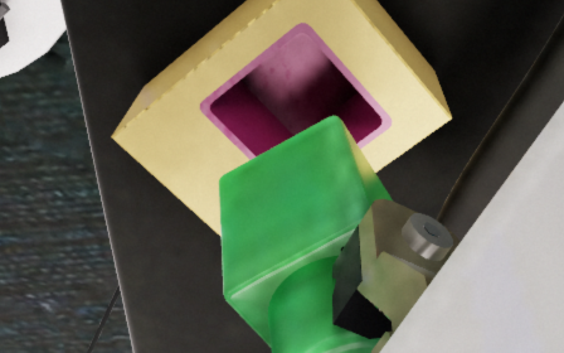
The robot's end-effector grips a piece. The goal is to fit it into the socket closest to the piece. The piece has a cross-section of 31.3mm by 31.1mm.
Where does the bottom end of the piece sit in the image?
(308, 190)
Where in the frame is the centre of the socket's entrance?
(296, 114)
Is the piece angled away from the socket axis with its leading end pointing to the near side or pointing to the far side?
near side
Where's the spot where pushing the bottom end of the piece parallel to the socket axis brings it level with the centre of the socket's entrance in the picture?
(312, 130)
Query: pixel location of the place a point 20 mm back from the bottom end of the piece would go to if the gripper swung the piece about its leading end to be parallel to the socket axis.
(305, 242)
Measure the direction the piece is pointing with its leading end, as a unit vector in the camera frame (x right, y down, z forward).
[-0.20, -0.48, 0.85]
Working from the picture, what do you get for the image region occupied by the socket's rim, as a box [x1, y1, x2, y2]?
[206, 29, 385, 191]
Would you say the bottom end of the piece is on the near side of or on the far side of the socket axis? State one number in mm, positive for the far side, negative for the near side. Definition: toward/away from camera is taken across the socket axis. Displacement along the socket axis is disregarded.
4.3
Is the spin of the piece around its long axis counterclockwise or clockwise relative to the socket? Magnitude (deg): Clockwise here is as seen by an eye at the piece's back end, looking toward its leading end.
11.4° clockwise
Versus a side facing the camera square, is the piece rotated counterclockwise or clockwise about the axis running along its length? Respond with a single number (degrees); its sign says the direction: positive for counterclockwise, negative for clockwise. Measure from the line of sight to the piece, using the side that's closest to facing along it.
18.6
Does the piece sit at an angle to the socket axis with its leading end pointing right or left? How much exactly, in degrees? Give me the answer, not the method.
10.1° left
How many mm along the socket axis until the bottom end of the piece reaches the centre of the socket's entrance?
30.8 mm
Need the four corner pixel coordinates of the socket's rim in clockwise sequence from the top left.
(206, 107), (303, 29), (385, 122), (291, 191)
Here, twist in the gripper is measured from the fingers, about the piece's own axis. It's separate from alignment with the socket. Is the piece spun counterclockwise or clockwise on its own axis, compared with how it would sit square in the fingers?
clockwise
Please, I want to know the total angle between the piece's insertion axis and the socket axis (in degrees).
10.9
